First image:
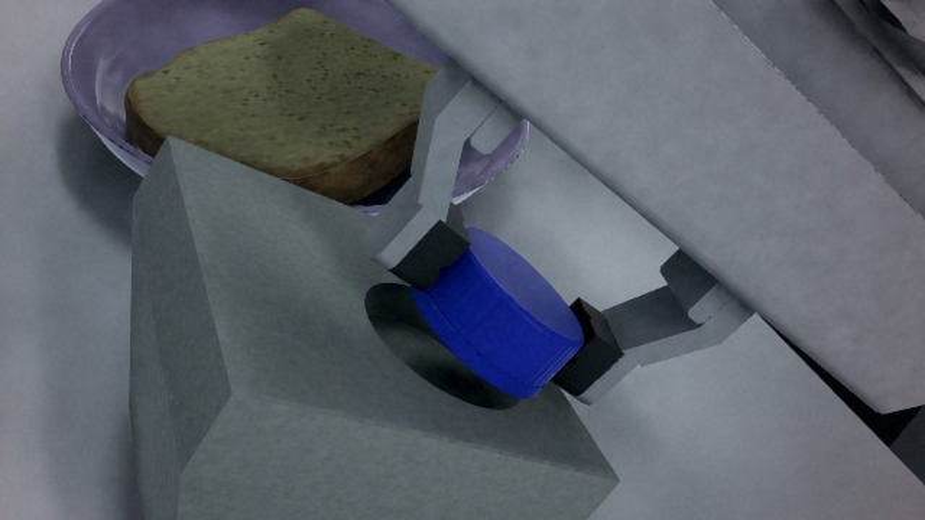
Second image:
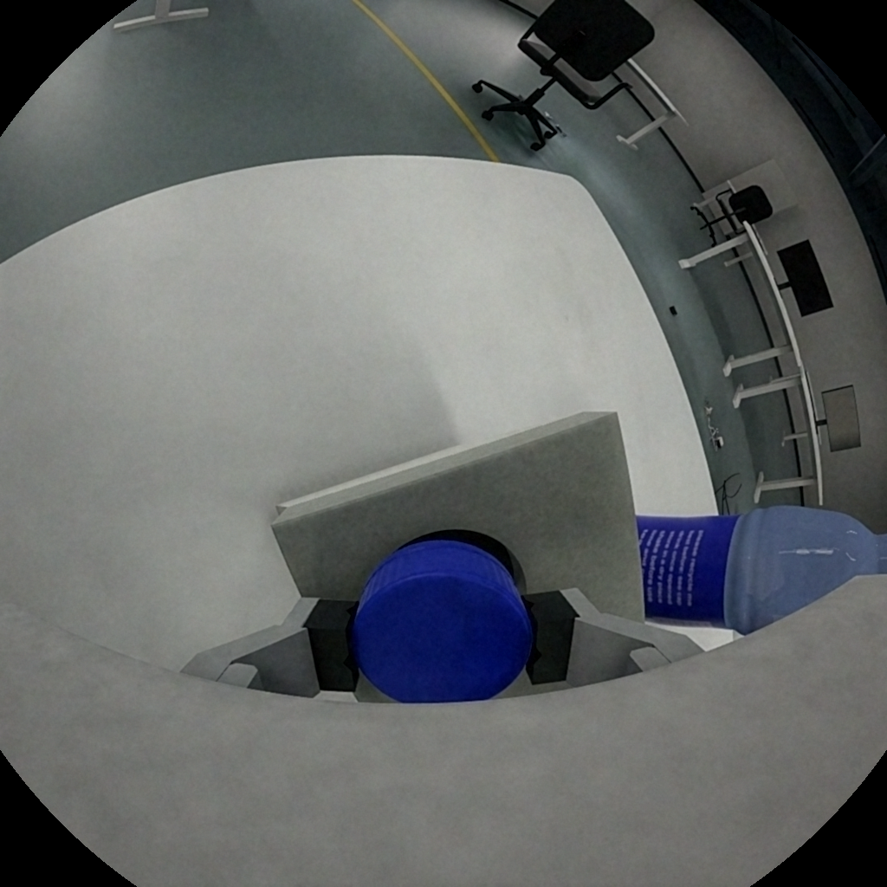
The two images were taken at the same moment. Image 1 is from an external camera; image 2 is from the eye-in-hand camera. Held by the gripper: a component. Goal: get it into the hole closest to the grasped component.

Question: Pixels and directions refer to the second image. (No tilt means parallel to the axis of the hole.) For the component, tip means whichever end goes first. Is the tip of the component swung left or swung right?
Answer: It's swung right.
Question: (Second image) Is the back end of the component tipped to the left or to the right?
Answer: left
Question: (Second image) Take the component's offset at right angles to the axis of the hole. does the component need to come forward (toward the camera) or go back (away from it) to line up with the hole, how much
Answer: back, 2.9 mm
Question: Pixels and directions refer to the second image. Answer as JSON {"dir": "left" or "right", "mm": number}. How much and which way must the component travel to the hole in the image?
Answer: {"dir": "right", "mm": 3.1}
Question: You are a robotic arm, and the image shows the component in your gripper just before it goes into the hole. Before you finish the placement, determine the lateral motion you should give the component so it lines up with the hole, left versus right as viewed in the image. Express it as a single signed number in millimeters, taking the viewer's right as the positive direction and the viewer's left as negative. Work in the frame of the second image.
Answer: +3.1 mm
